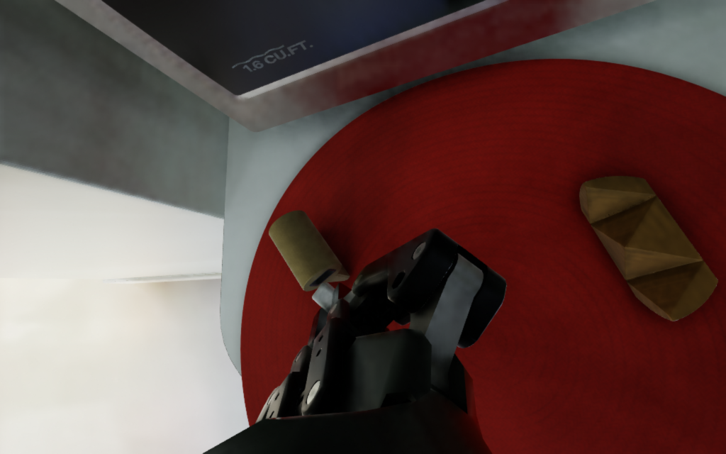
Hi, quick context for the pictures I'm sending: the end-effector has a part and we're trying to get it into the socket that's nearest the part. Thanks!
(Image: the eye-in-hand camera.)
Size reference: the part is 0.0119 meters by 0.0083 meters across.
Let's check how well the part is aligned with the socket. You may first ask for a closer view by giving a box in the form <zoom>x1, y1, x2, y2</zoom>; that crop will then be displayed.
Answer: <zoom>270, 250, 370, 350</zoom>
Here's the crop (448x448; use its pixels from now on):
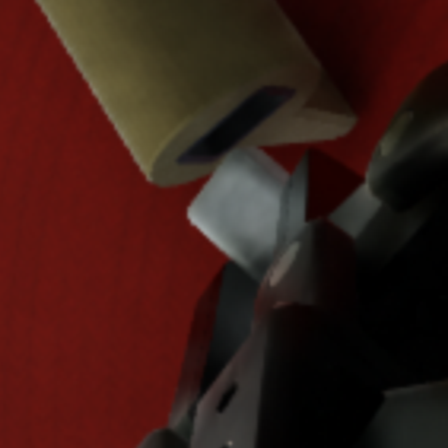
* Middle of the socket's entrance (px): (237, 125)
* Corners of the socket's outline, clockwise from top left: (183, 156), (257, 92), (289, 96), (218, 156)
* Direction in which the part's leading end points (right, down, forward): [-0.76, -0.58, 0.30]
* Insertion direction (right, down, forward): [-0.57, -0.74, 0.35]
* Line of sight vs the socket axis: 72.7 deg
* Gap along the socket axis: 4.6 mm
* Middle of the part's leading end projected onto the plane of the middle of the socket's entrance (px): (201, 150)
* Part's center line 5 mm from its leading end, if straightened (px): (238, 208)
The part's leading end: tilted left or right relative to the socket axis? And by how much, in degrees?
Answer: Left, 14.5 deg
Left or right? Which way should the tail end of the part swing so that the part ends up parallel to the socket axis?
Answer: Left
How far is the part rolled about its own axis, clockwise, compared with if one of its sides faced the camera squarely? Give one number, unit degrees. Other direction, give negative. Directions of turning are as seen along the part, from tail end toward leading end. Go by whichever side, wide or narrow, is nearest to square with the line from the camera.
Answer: -17.1
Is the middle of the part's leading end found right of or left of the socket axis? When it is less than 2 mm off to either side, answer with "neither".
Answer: Left
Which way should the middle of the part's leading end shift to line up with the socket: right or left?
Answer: Right
